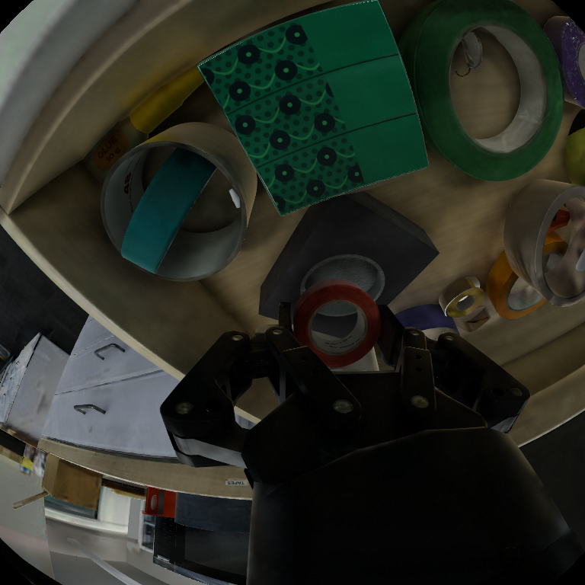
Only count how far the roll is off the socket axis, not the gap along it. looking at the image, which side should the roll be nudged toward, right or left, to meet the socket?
right
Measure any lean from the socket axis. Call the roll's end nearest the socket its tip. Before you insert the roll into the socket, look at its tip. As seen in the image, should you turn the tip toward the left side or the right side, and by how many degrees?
The right side, 6 degrees
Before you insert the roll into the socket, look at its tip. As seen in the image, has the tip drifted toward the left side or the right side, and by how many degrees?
The left side, 6 degrees
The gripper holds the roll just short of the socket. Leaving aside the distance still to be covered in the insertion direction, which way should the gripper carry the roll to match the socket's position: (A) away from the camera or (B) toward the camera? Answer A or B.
B
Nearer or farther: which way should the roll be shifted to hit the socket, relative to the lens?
Nearer
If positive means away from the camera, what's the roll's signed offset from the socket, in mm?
+6 mm
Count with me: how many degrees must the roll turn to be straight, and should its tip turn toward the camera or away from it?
30 degrees, toward the camera.
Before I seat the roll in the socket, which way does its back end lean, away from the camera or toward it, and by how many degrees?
Toward the camera, by 30 degrees.
